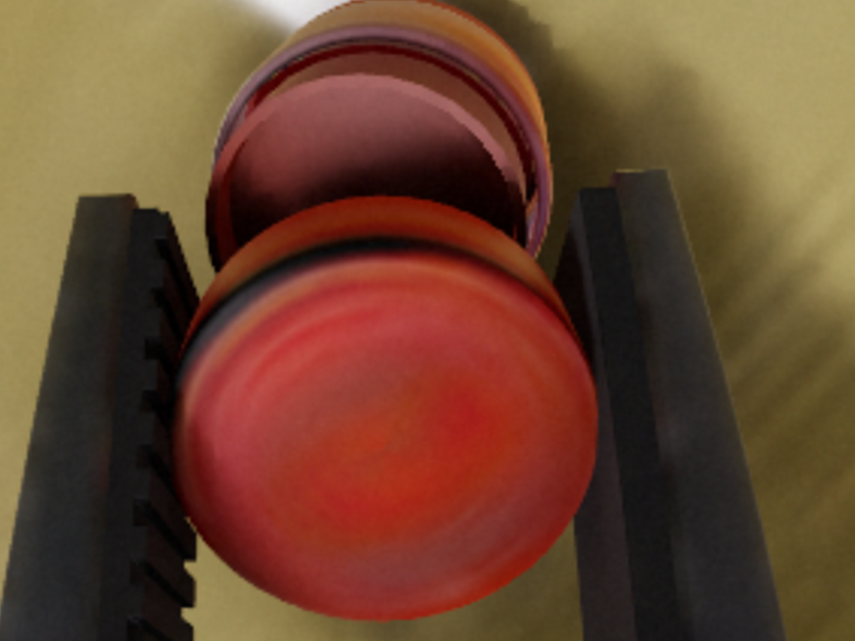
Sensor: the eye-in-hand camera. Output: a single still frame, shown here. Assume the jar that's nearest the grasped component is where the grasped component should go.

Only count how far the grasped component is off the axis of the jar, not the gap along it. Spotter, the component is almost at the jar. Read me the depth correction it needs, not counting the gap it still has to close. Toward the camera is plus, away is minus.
+11 mm
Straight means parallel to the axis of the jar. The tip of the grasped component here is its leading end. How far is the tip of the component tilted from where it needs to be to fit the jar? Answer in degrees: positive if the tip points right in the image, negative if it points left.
-6°
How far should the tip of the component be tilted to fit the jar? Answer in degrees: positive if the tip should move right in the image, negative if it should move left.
+6°
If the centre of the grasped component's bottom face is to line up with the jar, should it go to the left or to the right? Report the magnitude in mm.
5 mm left
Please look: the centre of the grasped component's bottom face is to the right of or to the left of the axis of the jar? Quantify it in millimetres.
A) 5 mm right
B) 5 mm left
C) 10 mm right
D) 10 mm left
A
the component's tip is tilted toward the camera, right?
no
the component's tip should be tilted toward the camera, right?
yes
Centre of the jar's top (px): (363, 234)
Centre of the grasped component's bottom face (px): (380, 385)
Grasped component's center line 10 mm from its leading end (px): (382, 440)
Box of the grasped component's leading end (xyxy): [183, 194, 576, 550]
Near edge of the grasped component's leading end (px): (433, 200)
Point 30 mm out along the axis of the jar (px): (298, 411)
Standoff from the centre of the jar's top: 5 mm
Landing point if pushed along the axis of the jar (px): (386, 359)
